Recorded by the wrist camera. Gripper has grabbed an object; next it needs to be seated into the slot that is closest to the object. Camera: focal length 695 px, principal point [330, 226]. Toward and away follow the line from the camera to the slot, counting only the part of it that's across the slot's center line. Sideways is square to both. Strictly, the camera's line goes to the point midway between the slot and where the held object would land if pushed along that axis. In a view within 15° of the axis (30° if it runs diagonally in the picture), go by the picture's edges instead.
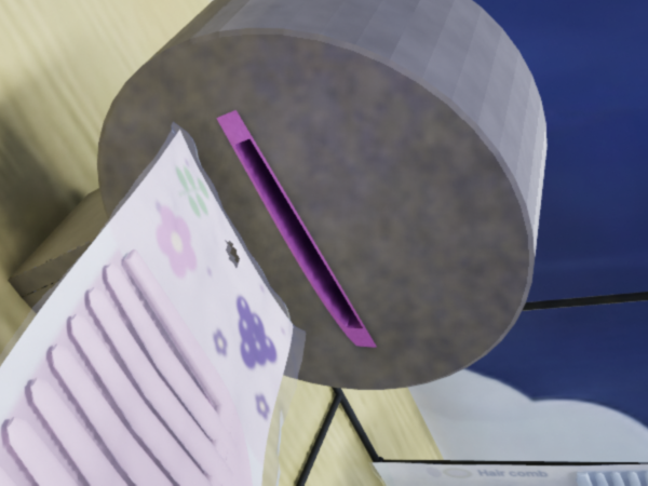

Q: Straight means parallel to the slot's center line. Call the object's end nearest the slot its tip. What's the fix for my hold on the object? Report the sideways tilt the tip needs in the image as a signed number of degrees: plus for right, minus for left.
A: 8°

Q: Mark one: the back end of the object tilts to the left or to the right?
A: right

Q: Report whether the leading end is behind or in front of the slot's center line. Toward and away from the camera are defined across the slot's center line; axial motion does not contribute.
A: In front

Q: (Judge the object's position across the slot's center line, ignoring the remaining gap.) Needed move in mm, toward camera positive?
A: -7.4 mm

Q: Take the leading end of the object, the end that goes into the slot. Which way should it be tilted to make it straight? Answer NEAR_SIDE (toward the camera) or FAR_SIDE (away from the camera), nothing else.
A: NEAR_SIDE

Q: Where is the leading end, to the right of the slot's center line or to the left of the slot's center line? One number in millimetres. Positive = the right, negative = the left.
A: -14.4
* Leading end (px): [242, 232]
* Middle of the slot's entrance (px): [300, 243]
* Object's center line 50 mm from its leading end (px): [203, 358]
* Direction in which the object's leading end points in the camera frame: [0.03, -0.45, 0.89]
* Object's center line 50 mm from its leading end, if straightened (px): [144, 393]
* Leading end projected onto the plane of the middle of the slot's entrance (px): [262, 200]
